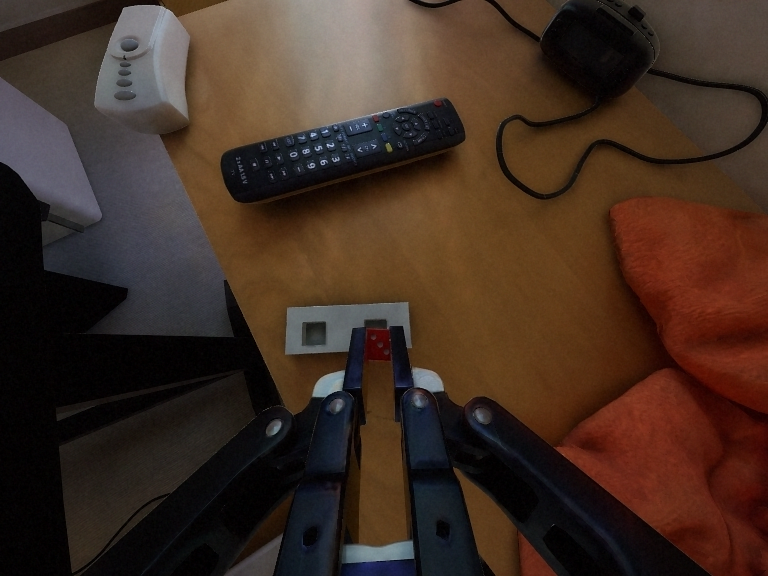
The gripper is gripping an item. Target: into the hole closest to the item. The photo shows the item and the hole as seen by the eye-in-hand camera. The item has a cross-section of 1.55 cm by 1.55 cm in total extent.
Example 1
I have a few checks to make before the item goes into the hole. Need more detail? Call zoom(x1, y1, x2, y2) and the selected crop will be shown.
zoom(330, 300, 430, 400)
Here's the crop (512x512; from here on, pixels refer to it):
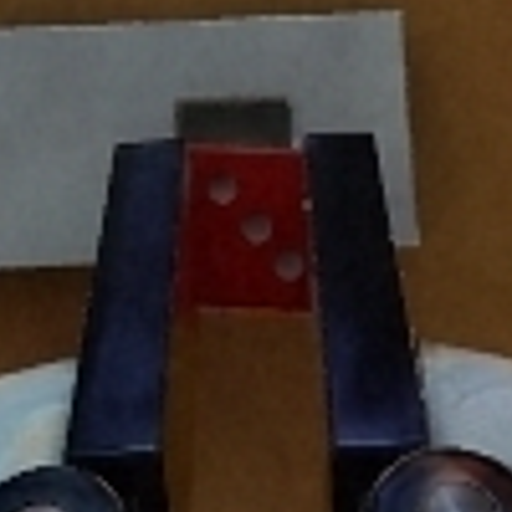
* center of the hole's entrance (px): (234, 156)
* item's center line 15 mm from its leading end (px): (255, 225)
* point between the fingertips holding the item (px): (250, 214)
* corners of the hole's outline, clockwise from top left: (172, 98), (291, 92), (298, 215), (175, 221)
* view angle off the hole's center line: 2°
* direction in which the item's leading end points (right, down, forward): [0.02, 0.36, 0.93]
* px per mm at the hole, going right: 7.0

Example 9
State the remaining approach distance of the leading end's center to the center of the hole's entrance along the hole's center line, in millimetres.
Can't tell exactly from nearly end-on: roughly 27 to 45 mm. A look from the side would settle it.
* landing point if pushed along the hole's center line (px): (257, 231)
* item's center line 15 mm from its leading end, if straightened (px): (263, 249)

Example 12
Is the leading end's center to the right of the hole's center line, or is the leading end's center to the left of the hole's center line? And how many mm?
right, 3.3 mm

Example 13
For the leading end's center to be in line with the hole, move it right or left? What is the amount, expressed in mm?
left, 3.3 mm

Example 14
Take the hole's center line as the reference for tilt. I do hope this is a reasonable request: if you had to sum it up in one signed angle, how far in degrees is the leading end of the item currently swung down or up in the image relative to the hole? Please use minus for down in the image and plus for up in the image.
-9°

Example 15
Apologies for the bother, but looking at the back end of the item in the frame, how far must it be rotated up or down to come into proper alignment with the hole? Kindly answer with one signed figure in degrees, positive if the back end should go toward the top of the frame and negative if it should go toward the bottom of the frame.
-9°

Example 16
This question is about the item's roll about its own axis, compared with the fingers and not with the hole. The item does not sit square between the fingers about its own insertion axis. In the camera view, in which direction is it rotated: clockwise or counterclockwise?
Clockwise

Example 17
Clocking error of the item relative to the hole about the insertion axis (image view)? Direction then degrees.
CW 6 deg

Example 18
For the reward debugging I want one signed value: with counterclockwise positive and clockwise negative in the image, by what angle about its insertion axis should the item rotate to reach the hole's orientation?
6°

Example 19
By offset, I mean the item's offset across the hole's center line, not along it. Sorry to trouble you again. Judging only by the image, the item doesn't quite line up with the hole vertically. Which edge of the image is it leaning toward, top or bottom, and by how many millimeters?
Bottom, 10.5 mm

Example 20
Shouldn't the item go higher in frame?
Yes
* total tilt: 9°
